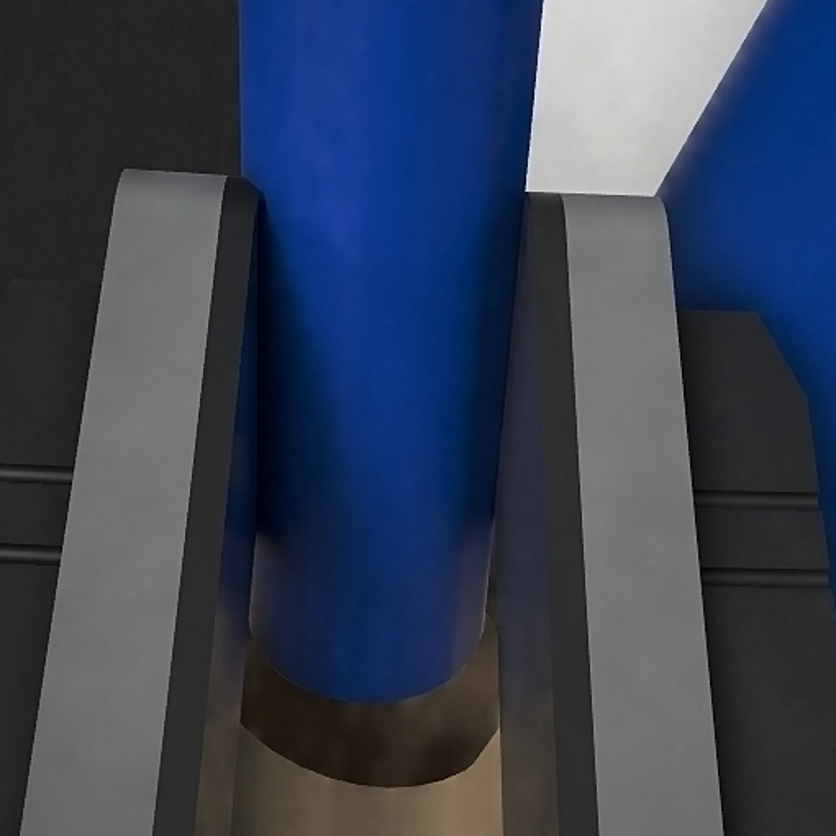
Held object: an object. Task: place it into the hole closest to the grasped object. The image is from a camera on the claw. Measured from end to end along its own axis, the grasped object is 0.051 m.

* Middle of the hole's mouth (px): [361, 654]
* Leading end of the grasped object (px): [366, 625]
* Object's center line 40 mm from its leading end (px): [389, 27]
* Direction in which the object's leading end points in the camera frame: [-0.07, 0.78, 0.62]
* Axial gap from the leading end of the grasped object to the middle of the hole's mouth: 2.8 mm
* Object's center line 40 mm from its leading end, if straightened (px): [579, 87]
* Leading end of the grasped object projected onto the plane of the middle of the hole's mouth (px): [355, 653]
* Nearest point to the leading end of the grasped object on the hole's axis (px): [372, 626]
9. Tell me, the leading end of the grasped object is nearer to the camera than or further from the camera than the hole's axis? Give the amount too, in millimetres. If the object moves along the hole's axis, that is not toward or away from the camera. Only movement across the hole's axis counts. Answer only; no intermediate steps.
Nearer, 0.1 mm
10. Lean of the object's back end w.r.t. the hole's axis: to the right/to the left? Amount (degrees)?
Left, 14°
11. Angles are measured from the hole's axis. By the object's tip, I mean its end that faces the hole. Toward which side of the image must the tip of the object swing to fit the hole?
Left
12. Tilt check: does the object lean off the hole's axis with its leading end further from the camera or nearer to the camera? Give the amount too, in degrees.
Nearer, 1°
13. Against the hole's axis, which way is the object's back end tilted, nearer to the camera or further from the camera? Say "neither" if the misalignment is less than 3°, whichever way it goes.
neither
